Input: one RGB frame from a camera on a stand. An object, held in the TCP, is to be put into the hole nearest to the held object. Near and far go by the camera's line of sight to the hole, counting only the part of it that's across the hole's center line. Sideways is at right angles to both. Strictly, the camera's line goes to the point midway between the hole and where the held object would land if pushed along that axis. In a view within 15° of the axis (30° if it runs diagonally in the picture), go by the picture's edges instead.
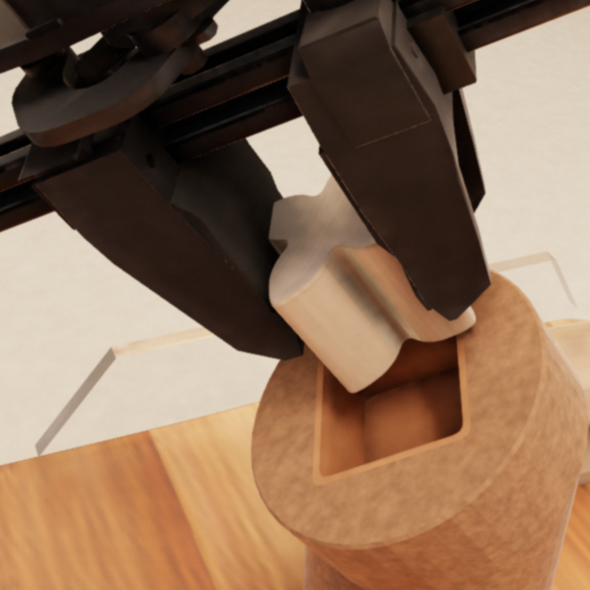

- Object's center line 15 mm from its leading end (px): [355, 257]
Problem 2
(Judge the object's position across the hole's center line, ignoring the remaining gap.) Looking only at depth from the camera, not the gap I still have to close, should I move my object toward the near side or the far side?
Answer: Toward the near side.
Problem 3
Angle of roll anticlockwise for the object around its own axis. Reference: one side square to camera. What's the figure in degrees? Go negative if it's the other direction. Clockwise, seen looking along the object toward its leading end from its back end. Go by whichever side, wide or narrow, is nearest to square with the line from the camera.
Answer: -11
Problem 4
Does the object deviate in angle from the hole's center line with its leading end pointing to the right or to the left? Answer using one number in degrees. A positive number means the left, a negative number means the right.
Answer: 1
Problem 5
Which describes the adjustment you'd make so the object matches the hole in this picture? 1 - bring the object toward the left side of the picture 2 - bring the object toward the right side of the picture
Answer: 1
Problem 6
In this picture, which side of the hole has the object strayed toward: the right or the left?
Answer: It has strayed toward the right.
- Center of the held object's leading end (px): [397, 312]
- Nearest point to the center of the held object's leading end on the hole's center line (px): [383, 384]
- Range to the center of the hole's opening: 15.9 cm
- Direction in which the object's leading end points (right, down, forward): [0.46, 0.62, 0.63]
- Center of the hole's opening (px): [388, 389]
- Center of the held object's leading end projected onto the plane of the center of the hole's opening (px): [401, 318]
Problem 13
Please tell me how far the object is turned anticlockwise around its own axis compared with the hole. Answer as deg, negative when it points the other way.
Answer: 14
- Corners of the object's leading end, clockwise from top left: [322, 303], [439, 234], [482, 322], [351, 397]
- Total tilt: 1°
